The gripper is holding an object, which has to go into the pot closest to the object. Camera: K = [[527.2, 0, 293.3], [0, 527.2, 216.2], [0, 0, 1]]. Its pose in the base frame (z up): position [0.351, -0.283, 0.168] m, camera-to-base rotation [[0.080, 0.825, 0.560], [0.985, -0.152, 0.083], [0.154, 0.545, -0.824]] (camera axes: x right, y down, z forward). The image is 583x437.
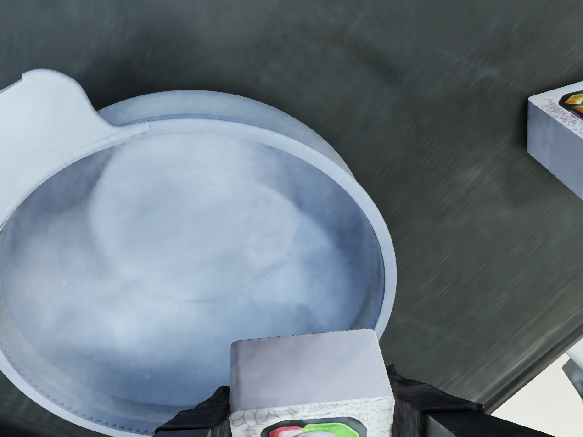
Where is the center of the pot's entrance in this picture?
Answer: [198, 314]
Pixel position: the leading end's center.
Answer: [305, 378]
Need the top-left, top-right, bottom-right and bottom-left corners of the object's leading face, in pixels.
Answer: [229, 339], [375, 326], [370, 412], [243, 424]
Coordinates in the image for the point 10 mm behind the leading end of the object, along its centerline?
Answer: [308, 408]
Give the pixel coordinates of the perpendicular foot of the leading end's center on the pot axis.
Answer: [199, 360]
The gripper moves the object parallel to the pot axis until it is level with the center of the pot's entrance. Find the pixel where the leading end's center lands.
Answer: [295, 333]
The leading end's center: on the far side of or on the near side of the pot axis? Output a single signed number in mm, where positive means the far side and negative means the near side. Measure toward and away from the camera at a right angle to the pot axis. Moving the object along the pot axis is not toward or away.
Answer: 14
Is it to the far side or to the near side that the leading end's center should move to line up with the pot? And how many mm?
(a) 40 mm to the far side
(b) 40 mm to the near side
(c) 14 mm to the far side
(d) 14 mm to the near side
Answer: d
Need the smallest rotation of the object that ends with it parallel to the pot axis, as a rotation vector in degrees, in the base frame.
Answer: [-4, 0, 0]
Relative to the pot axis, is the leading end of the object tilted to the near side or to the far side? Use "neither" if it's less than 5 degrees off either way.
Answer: neither
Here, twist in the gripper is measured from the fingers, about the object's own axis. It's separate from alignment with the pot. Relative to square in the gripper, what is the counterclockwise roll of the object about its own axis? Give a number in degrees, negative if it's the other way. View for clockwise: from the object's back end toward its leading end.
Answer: 2.1
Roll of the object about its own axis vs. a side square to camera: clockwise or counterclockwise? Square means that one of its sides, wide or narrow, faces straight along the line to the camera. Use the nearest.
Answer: clockwise
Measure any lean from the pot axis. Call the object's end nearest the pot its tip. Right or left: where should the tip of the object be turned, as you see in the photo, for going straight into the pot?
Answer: left
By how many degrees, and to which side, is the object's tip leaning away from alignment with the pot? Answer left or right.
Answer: 4.1 degrees, right
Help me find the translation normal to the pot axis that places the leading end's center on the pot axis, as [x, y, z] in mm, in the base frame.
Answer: [-14.9, -27.5, 0.0]
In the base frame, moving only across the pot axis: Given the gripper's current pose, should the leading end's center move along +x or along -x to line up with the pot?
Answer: -x
